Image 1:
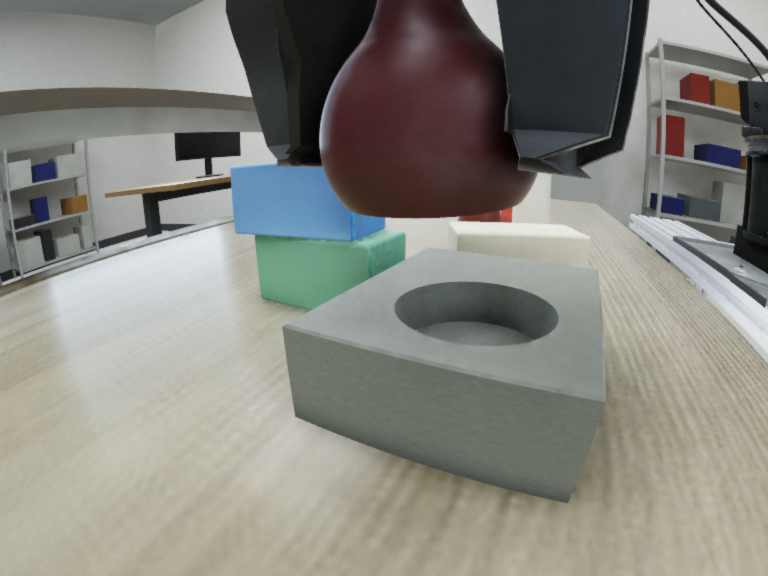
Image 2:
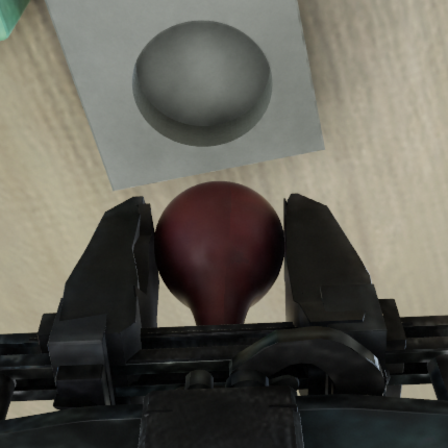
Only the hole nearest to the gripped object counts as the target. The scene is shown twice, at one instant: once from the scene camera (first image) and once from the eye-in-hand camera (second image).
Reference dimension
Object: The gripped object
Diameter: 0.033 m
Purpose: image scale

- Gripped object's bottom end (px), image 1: (434, 196)
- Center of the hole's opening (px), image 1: (477, 307)
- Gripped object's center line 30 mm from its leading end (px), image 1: (419, 5)
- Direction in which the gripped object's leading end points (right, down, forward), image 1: [0.09, 0.91, 0.41]
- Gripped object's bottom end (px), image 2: (219, 221)
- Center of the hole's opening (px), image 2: (202, 86)
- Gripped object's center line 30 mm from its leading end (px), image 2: (219, 310)
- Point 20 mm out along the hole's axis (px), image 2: (201, 121)
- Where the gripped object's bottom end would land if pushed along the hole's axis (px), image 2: (219, 165)
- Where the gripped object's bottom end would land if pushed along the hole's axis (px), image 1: (429, 355)
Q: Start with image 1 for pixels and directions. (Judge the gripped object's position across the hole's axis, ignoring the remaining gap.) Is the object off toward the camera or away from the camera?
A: toward the camera
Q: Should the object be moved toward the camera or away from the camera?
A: away from the camera
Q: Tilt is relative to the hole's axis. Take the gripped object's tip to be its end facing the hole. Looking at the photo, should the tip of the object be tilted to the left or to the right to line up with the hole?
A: To the left.
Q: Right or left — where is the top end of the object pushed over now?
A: It is pushed over to the left.
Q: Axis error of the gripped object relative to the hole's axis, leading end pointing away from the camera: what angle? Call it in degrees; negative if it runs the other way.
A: 6
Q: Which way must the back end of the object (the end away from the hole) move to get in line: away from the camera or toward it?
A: Away from the camera
